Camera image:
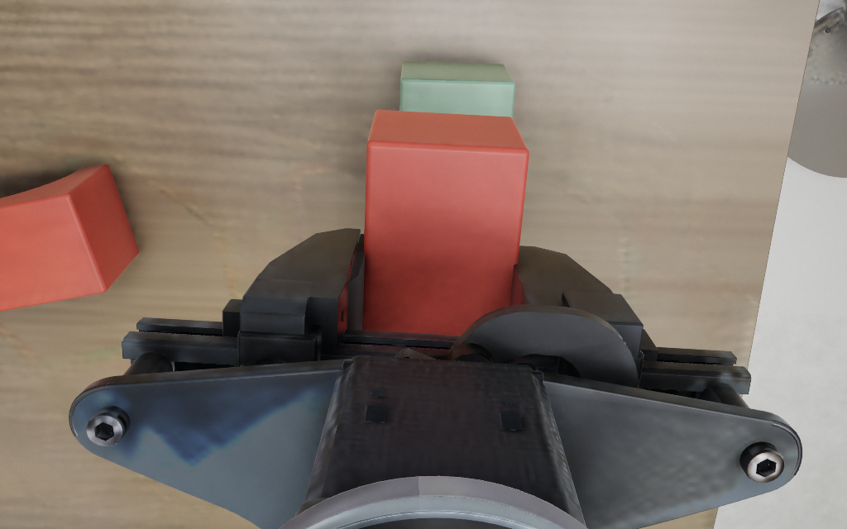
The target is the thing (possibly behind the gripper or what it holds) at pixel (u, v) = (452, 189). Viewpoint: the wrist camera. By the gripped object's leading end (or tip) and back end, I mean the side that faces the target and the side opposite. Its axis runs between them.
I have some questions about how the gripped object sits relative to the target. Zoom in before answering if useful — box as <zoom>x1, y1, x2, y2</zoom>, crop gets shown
<zoom>190, 10, 650, 470</zoom>
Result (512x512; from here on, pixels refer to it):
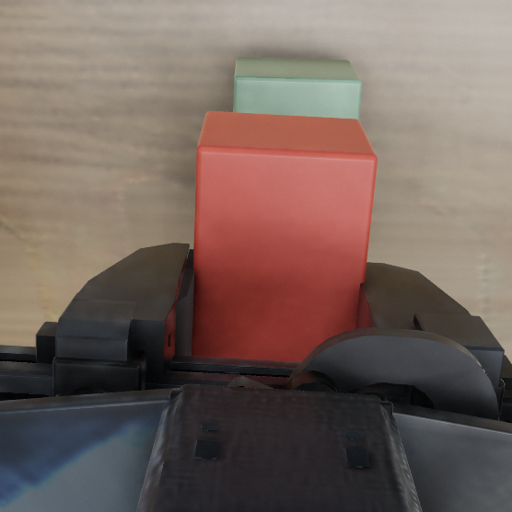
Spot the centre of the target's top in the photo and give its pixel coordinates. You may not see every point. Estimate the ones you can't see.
[292, 199]
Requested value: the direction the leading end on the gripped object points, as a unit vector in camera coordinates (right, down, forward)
[0.00, -0.38, 0.93]
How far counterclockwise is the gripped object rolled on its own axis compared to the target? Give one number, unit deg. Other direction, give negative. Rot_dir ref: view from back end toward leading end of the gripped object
-1
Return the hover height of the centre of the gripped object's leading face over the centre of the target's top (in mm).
39
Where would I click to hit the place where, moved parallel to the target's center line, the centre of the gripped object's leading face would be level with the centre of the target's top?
[270, 201]
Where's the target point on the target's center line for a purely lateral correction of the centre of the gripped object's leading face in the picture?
[299, 256]
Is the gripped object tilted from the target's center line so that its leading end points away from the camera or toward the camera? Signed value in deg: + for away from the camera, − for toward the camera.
1
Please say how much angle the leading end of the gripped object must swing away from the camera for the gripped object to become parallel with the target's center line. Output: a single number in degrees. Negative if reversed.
-1
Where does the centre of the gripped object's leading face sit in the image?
[273, 258]
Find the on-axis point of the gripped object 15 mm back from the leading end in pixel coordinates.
[275, 285]
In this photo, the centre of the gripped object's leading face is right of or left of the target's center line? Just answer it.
Left
